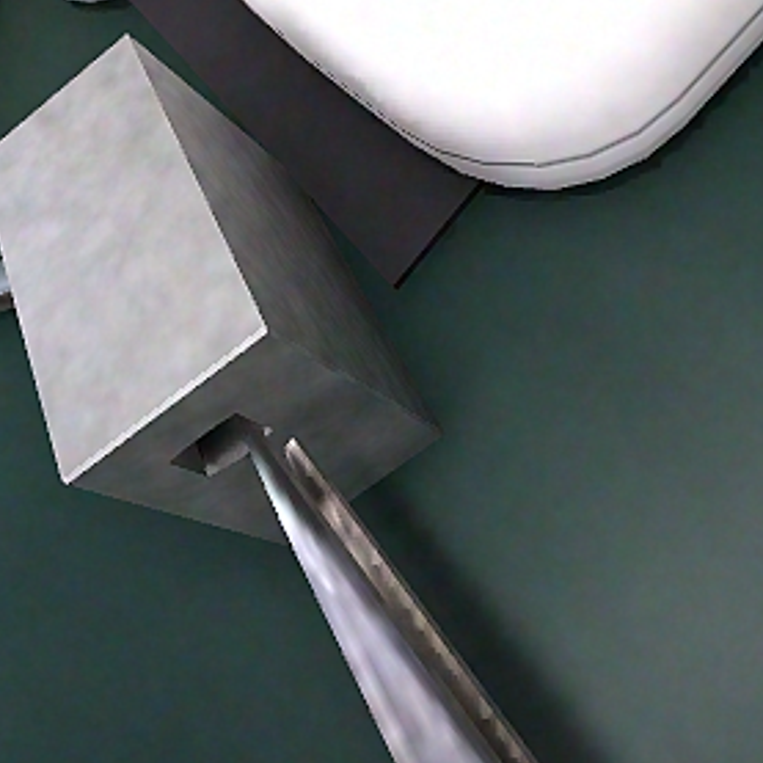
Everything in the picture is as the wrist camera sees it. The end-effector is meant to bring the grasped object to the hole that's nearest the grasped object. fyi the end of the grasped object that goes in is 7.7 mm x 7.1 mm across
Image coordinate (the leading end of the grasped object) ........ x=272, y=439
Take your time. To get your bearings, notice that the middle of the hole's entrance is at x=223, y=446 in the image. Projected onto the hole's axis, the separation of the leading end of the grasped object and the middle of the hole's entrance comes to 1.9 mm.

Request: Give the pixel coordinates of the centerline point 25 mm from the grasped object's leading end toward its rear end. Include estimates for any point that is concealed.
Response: x=410, y=668
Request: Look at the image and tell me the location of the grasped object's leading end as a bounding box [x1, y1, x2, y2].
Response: [243, 427, 300, 450]
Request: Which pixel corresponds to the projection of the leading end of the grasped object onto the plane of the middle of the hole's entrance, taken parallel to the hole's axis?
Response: x=265, y=423
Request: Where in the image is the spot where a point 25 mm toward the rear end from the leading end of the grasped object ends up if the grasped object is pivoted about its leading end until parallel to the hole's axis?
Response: x=384, y=694
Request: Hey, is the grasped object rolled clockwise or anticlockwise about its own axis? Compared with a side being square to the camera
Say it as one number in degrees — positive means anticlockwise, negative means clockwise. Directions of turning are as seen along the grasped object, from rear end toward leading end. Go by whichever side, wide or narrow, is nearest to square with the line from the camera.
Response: 28.7
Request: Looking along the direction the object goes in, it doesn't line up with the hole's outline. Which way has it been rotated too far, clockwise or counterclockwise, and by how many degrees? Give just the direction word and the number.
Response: counterclockwise 9.6
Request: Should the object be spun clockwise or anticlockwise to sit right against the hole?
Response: clockwise
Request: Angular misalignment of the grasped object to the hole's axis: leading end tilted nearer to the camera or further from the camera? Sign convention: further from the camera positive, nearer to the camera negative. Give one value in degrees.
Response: 5.5
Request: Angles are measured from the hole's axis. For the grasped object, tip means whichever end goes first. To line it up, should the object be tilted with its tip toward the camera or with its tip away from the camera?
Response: Tilt it 5.5° with its tip toward the camera.
